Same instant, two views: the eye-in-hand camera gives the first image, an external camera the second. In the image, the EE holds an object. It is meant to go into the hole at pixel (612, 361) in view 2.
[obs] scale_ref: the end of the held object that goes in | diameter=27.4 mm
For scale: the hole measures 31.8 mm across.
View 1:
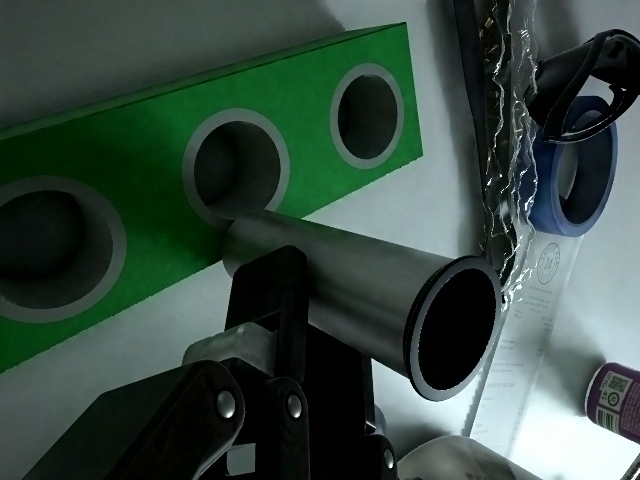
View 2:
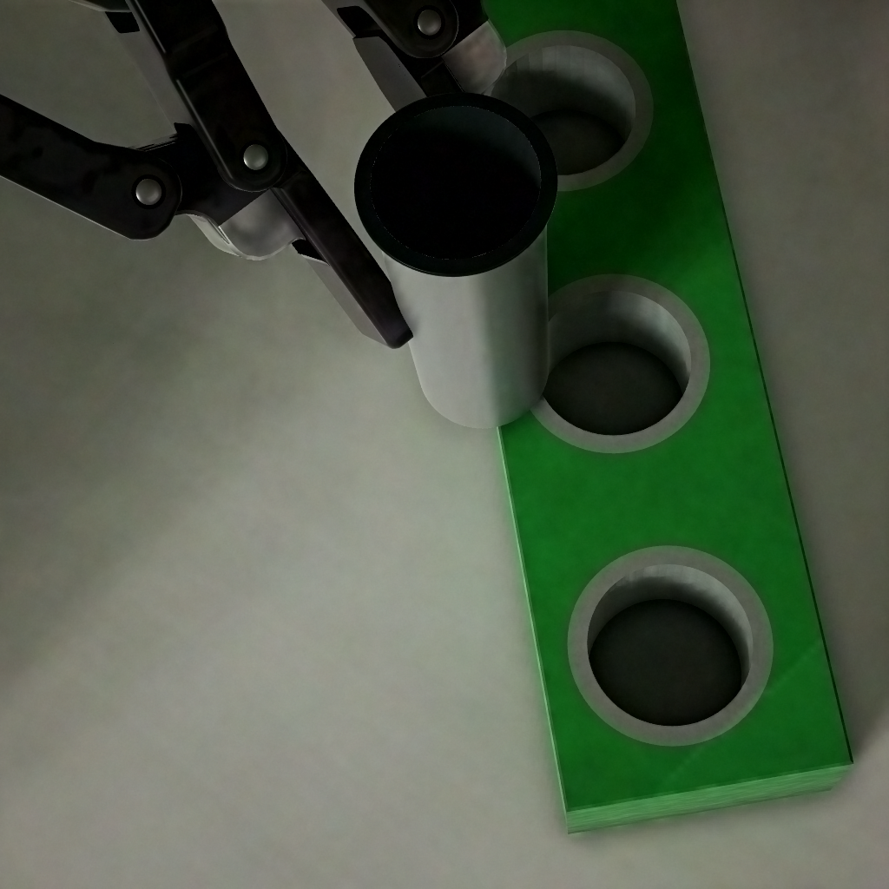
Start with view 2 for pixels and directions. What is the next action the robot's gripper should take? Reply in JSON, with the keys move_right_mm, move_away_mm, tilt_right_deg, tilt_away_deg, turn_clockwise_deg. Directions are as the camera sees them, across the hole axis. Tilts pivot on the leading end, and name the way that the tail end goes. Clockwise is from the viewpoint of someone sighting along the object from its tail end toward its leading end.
{"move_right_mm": 26.3, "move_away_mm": 0.2, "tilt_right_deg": 0, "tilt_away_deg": 0, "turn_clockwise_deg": 0}
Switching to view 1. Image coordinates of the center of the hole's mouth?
(239, 171)
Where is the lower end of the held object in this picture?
(256, 247)
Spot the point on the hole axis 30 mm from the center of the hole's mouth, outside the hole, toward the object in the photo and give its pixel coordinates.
(295, 182)
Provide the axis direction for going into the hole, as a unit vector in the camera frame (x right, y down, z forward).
[-0.63, -0.21, 0.75]
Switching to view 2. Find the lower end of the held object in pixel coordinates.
(483, 368)
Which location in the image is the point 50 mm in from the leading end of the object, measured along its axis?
(467, 265)
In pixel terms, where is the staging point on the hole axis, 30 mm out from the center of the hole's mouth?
(614, 302)
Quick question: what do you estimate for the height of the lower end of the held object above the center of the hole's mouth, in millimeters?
1.5 mm
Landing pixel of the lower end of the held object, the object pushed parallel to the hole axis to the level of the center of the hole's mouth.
(484, 370)
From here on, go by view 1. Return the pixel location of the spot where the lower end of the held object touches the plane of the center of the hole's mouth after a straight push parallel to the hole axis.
(253, 246)
